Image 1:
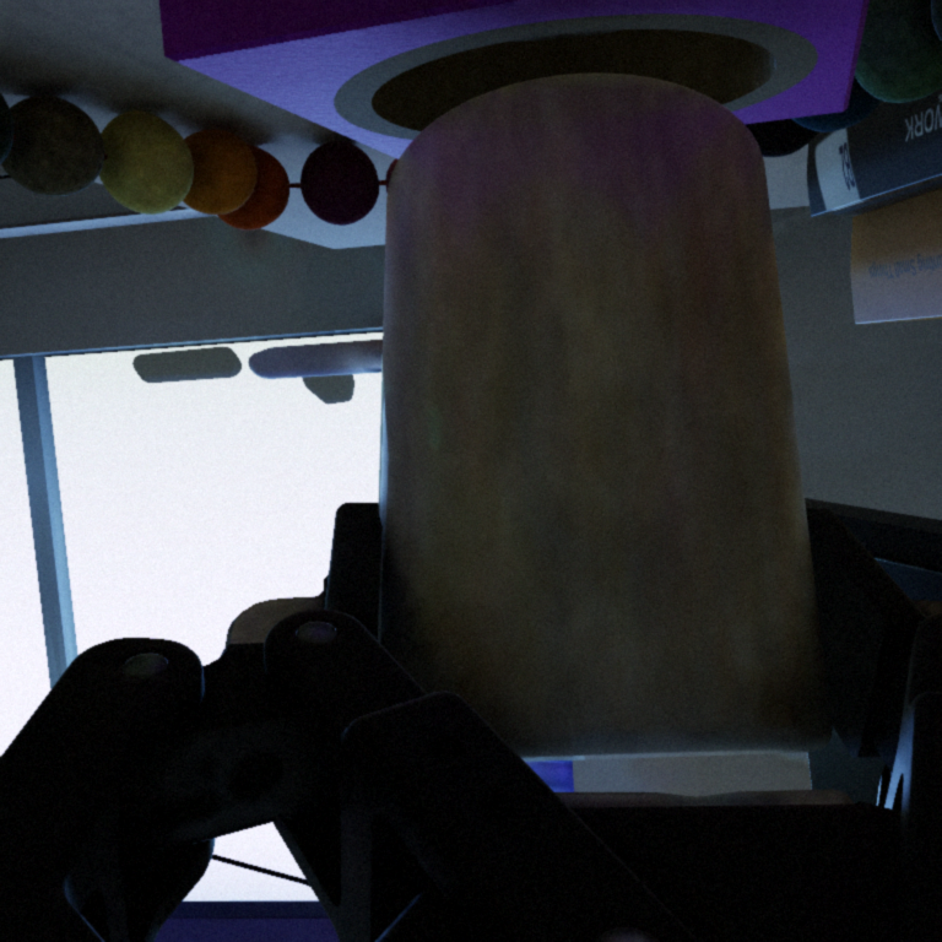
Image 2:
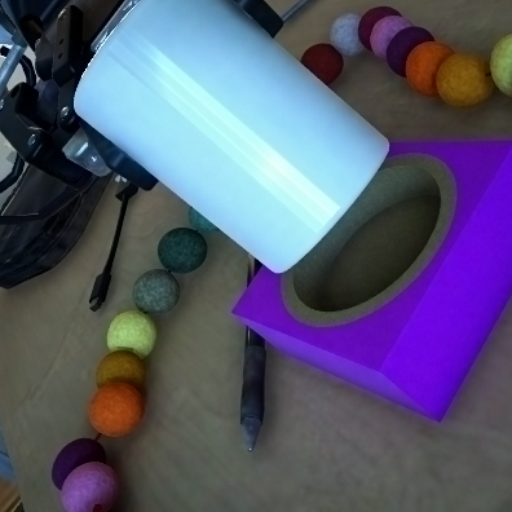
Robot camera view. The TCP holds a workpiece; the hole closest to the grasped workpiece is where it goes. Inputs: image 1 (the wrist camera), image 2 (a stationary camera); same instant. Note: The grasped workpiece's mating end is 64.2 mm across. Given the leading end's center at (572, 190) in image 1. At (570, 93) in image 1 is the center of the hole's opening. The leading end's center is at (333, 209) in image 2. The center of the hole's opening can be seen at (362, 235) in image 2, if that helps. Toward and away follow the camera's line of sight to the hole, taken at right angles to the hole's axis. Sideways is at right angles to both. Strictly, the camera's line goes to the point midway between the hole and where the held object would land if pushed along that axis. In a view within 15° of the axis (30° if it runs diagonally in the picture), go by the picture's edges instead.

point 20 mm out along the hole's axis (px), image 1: (577, 213)
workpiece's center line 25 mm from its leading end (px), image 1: (580, 323)
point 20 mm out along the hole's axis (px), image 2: (329, 202)
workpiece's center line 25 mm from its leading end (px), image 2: (281, 165)
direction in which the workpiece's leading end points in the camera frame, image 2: [0.76, 0.64, 0.08]
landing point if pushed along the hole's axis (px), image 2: (359, 235)
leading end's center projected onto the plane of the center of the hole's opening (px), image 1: (567, 92)
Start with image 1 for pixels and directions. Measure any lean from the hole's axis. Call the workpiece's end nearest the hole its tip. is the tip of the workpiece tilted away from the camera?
yes
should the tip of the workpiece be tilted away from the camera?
no
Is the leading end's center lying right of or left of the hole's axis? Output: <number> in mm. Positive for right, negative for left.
-0.5
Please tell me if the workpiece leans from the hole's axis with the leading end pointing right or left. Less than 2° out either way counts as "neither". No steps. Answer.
neither
